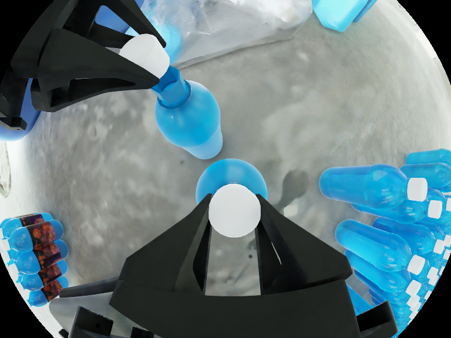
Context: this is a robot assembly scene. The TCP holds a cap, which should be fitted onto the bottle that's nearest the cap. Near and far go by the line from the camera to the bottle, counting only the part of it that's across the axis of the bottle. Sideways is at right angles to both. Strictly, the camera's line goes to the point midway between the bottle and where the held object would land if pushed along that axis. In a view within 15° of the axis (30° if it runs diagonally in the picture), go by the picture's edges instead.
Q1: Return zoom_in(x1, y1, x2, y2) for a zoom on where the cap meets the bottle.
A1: zoom_in(80, 10, 180, 110)
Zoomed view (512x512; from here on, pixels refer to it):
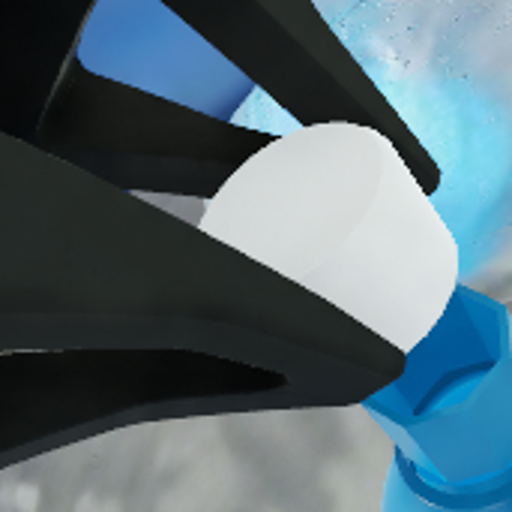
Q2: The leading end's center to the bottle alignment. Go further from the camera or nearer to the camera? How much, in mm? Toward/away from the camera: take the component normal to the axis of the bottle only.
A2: 13.1 mm nearer
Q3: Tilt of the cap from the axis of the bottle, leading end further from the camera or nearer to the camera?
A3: Further
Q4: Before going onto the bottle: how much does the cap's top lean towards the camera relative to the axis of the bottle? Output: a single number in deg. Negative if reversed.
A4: 2
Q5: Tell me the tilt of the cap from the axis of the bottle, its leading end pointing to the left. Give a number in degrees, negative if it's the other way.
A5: -5
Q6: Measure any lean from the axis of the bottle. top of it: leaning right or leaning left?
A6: left
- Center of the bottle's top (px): (432, 351)
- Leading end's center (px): (362, 292)
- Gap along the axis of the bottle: 6.5 mm
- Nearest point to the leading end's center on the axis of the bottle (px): (417, 328)
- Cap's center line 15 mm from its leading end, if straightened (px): (321, 232)
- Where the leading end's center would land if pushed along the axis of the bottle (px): (377, 314)
